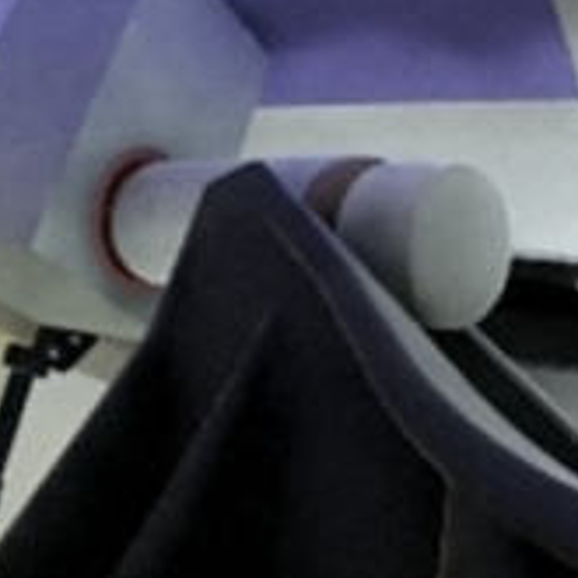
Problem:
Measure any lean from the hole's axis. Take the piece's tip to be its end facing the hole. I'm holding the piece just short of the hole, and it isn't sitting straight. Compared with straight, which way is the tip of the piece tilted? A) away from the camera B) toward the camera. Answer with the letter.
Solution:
A
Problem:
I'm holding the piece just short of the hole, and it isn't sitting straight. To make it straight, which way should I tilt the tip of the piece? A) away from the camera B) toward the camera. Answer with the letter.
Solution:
B
